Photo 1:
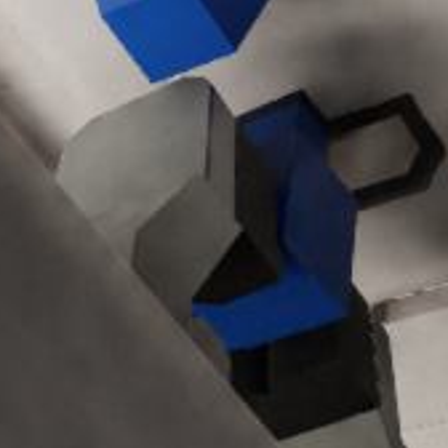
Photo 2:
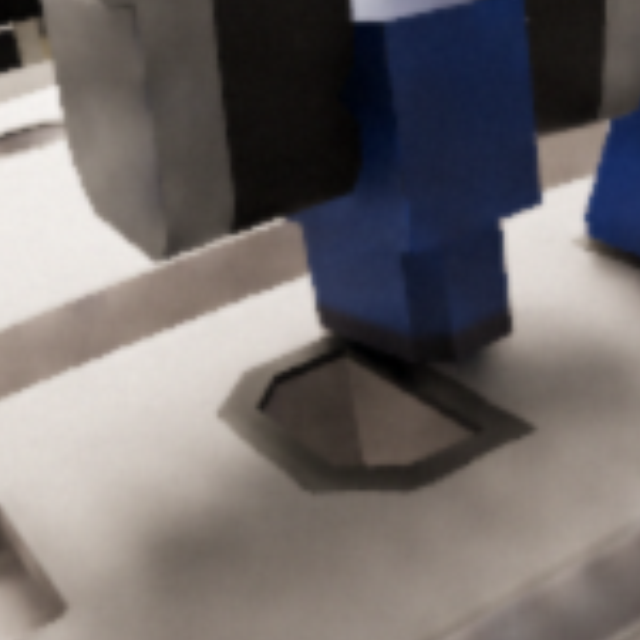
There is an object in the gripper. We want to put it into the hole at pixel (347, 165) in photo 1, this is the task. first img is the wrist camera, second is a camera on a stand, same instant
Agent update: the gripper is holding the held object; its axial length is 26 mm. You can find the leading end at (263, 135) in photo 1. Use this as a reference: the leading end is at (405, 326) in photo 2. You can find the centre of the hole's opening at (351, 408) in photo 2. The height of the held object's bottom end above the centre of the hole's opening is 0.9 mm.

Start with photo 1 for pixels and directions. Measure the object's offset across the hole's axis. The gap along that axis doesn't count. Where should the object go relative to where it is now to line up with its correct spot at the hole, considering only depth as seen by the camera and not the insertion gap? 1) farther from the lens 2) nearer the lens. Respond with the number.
1
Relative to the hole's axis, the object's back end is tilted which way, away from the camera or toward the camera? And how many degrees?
away, 1 degree
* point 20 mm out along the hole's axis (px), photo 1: (341, 294)
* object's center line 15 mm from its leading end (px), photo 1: (245, 228)
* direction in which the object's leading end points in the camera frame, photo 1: [0.12, -0.59, 0.80]
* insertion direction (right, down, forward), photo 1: [0.08, -0.58, 0.81]
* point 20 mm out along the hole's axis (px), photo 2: (307, 141)
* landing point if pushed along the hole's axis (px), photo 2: (406, 336)
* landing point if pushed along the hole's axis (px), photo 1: (264, 130)
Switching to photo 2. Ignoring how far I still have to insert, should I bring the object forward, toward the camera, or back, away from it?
I should bring it forward.
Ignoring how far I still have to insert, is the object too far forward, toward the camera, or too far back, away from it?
It's too far back.
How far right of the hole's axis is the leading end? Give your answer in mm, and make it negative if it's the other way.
5
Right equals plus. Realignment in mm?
-5 mm
